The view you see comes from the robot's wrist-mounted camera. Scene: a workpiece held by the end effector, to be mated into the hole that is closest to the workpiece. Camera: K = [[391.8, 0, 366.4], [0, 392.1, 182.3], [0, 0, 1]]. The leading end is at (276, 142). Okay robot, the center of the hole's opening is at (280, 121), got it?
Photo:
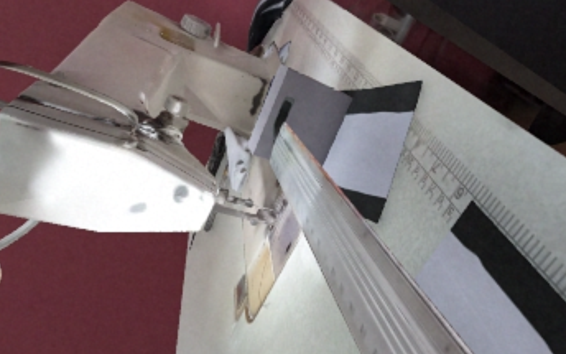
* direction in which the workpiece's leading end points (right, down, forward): [-0.37, -0.37, 0.85]
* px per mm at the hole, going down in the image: 1.3
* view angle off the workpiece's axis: 18.7°

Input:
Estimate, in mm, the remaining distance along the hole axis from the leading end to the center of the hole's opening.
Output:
Unclear at this size: probably 34 to 67 mm. A closer look would settle it.
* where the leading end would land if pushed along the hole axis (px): (265, 124)
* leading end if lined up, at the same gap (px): (293, 138)
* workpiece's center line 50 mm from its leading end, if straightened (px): (292, 168)

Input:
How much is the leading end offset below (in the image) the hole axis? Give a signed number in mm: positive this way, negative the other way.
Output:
1.1
